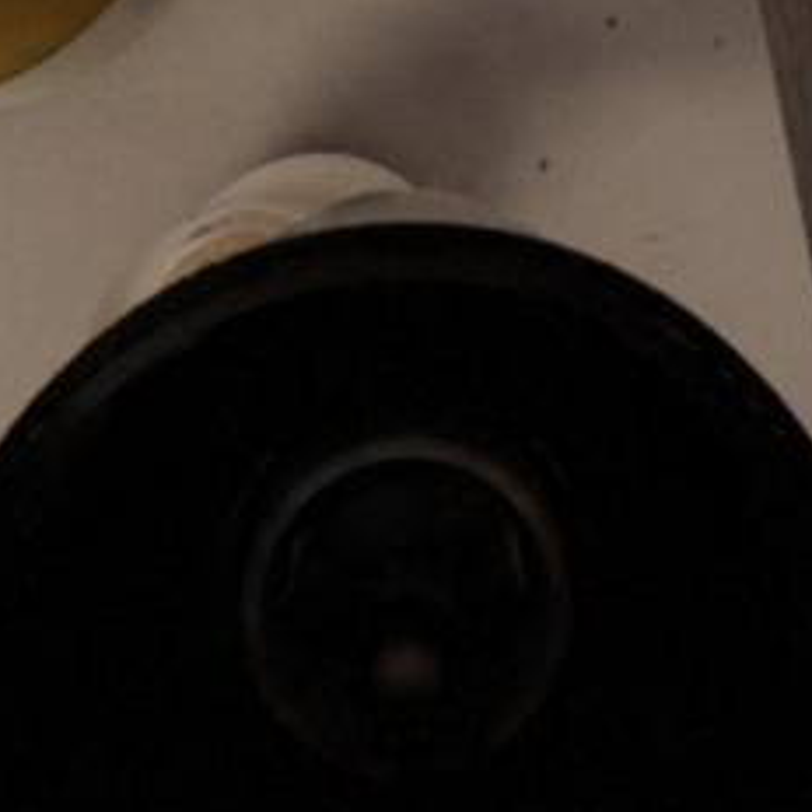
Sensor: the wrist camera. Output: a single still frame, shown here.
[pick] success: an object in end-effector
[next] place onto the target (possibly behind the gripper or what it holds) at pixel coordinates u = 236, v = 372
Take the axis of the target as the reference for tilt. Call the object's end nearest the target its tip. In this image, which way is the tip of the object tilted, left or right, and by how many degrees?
Left, 2 degrees
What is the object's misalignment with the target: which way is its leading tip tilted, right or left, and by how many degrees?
Left, 2 degrees
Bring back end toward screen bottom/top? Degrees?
Toward screen top, 11°
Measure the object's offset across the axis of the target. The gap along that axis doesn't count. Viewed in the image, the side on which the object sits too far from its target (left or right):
Right
